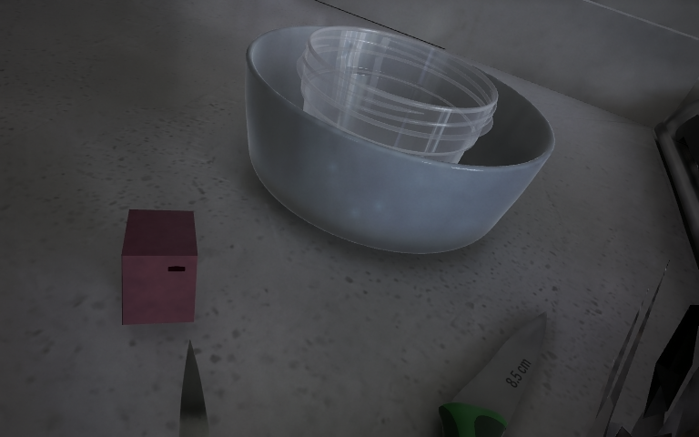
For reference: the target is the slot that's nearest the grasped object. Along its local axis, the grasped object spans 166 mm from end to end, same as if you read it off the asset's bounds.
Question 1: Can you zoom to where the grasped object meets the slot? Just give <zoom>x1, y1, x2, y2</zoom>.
<zoom>50, 190, 290, 430</zoom>
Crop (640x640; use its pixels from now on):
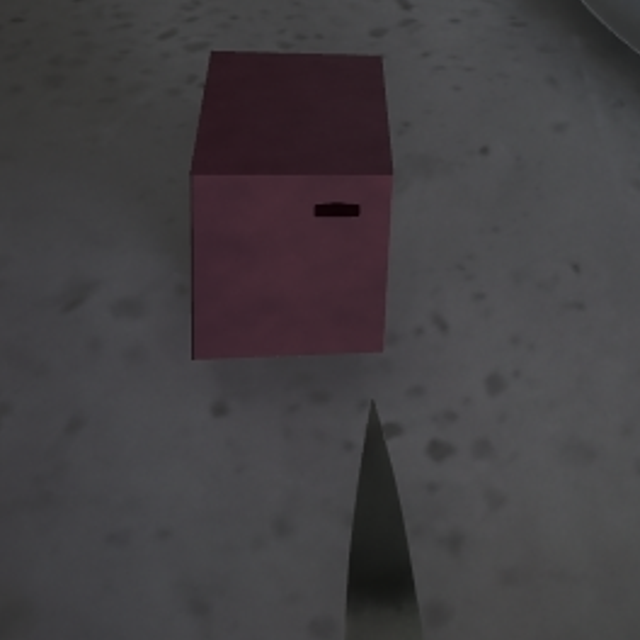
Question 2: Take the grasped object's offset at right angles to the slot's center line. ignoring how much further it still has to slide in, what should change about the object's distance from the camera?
make it closer
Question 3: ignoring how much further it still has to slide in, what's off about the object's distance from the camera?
it's too far
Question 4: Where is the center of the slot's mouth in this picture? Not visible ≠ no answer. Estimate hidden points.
(336, 209)
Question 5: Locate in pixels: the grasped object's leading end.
(372, 401)
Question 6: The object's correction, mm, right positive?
-3 mm
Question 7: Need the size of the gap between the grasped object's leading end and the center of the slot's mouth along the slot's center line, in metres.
0.033
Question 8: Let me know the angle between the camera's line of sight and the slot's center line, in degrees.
29
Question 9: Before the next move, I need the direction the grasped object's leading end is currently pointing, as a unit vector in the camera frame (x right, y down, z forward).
[-0.30, -0.35, 0.89]
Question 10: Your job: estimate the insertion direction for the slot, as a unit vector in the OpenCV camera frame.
[-0.30, -0.41, 0.86]
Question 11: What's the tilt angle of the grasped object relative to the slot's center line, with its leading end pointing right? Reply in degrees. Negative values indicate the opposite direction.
0
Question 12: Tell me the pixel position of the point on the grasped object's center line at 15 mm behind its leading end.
(376, 493)
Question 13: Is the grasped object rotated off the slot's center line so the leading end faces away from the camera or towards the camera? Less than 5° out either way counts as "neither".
neither
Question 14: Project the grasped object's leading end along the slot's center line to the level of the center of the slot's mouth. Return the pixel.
(363, 232)
